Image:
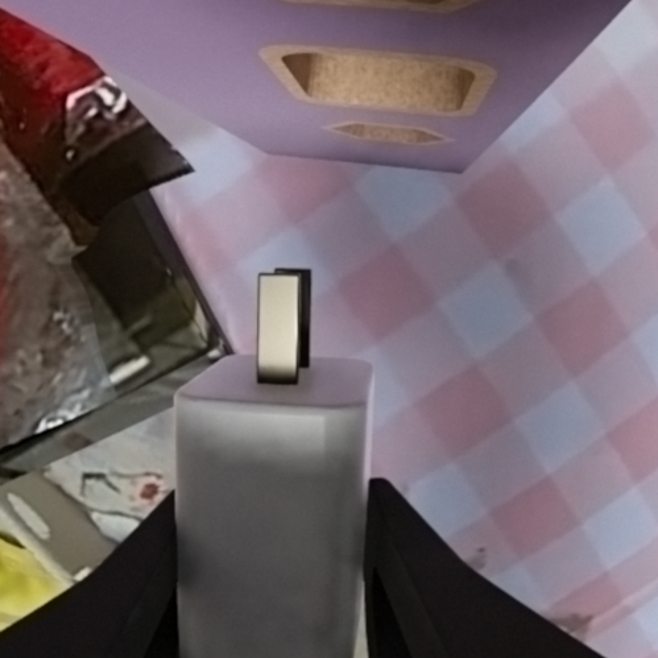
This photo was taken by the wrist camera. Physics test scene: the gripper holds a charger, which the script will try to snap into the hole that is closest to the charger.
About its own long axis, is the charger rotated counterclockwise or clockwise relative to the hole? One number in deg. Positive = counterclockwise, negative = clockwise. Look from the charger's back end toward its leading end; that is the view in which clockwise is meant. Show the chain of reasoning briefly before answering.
Across its leading end, its midline runs from (266, 269) to (306, 270)
Matched to the hole, that would run from (266, 269) to (306, 270)
So it's rolled about 0°
So: 0
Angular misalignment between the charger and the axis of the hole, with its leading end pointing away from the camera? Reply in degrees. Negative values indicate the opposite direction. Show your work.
Leading end at (286, 270)
50 mm back along its center line: (279, 573)
If it were straight, that would be at (248, 569)
The difference has a component of 1.5 px toward the camera
At about 2.9 px/mm, that's 1.5 / 2.9 = 0.5 mm
Its back end leans asin(0.5 / 50) = 1° that way, so its leading end points away from the camera
So: 1
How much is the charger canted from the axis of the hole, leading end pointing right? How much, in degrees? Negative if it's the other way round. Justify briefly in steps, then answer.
Leading end at (286, 270)
50 mm back along its center line: (279, 573)
If it were straight, that would be at (248, 569)
The difference has a component of 31.4 px right
At about 6.15 px/mm, that's 31.4 / 6.15 = 5.1 mm
Its back end leans asin(5.1 / 50) = 6° that way, so its leading end points left
So: -6
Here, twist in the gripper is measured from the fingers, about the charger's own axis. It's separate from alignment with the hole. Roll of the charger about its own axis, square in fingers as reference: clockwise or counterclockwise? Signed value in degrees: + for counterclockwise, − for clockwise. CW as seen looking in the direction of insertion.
9
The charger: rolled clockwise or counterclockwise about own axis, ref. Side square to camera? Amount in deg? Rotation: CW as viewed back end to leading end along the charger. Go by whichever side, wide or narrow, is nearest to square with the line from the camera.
9° counterclockwise
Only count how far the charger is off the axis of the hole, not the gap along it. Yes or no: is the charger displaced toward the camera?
Yes
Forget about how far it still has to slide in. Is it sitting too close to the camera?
Yes
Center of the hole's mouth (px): (380, 86)
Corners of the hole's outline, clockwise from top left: (274, 50), (479, 67), (458, 114), (310, 100)
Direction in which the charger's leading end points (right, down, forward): [0.01, -1.00, 0.05]
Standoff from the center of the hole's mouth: 29.8 mm
